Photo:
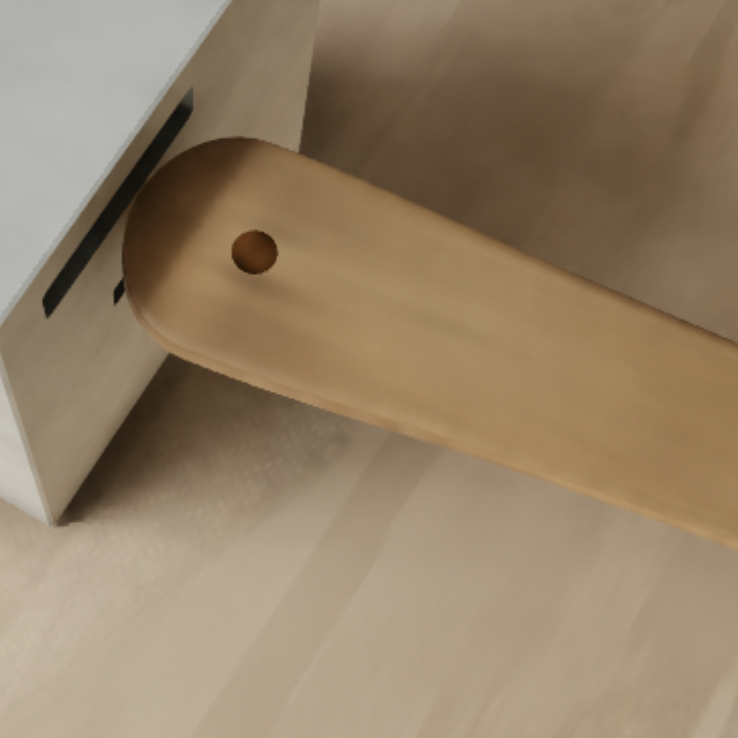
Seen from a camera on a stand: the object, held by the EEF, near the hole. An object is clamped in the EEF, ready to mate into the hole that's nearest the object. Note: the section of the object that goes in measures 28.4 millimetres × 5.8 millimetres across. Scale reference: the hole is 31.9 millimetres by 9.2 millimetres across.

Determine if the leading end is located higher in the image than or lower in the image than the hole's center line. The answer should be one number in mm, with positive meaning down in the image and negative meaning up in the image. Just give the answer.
+0.4
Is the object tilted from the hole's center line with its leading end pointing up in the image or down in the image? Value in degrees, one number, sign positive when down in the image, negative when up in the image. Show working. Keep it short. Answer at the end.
Leading end at [133, 212]
50 mm back along its center line: [513, 363]
If it were straight, that would be at [488, 419]
The difference has a component of 61.9 px up in the image
At about 8.21 px/mm, that's 61.9 / 8.21 = 7.5 mm
Its tail end leans asin(7.5 / 50) = 9° that way, so its leading end points down in the image
=> +9
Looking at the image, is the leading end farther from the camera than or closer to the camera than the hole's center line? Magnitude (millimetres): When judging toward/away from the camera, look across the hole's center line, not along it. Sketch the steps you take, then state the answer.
Leading end at [133, 212], hole at [120, 201]
Gap along the axis ≈ 0.8 mm
Pushed straight in, it lands at [127, 208]
Its miss has a component of 9.7 px farther from the camera
Scale that way ≈ 1.8 px/mm
Offset = 9.7 / 1.8 = 5.4 mm
=> Farther, 5.4 mm
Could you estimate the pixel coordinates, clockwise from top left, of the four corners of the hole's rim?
[193, 82], [193, 112], [46, 321], [41, 297]
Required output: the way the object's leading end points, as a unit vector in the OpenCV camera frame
[-0.92, -0.37, -0.07]
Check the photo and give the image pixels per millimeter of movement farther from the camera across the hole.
1.8
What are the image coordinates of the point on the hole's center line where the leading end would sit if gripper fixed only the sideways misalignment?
[126, 204]
